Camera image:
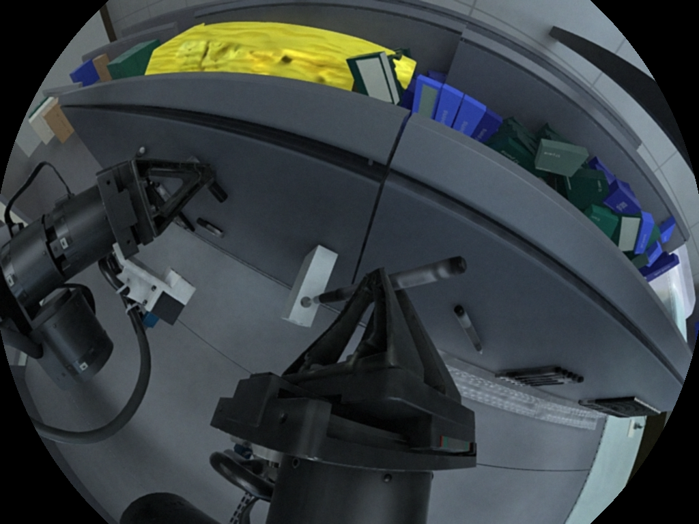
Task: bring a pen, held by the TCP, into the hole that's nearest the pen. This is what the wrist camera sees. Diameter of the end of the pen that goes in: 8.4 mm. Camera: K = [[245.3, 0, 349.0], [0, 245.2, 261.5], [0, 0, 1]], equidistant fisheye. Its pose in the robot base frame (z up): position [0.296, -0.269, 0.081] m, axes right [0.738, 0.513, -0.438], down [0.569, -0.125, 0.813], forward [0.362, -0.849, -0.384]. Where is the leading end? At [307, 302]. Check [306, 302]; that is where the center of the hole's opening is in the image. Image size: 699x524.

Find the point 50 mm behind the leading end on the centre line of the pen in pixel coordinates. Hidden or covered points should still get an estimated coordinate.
[344, 293]

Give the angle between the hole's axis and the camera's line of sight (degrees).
14.3 deg

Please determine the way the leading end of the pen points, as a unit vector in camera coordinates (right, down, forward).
[-0.65, 0.24, 0.72]

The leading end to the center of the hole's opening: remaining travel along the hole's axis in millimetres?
Hard to tell when looking along the axis: probably 0 to 6 mm. A look from the side would help.

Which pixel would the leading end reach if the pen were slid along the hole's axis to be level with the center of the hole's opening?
[306, 302]

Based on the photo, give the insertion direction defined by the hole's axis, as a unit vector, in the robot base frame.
[0.14, -0.99, 0.00]

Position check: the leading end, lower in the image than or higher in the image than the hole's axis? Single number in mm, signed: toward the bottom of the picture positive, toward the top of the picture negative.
0.1

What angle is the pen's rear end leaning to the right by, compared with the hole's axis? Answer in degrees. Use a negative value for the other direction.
16.3

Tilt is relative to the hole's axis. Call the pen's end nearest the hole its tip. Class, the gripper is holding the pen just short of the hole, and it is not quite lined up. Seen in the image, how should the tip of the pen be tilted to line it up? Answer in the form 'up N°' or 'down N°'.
up 4.4°

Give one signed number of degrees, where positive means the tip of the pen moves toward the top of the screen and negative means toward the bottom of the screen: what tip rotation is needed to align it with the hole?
4.4

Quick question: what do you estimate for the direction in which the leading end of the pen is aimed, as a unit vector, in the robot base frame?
[-0.08, -0.98, 0.20]

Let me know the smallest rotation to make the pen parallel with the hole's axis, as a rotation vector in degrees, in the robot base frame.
[12, 2, 12]

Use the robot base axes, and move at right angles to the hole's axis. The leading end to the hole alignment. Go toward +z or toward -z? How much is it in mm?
+z, 0.1 mm
